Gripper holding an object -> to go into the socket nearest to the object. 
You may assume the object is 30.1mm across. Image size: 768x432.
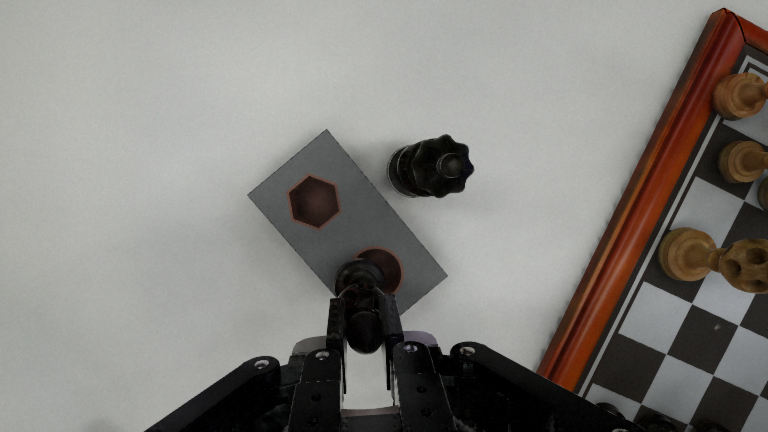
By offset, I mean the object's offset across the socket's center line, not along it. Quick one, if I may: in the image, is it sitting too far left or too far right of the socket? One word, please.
left

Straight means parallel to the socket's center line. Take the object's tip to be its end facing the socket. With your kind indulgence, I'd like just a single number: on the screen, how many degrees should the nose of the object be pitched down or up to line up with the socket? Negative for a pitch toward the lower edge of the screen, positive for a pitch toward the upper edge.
-3°

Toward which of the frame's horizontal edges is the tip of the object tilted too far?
Toward the top edge

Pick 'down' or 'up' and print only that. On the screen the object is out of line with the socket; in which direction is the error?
down

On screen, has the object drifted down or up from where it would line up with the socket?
Down

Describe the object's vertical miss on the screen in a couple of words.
Too far down
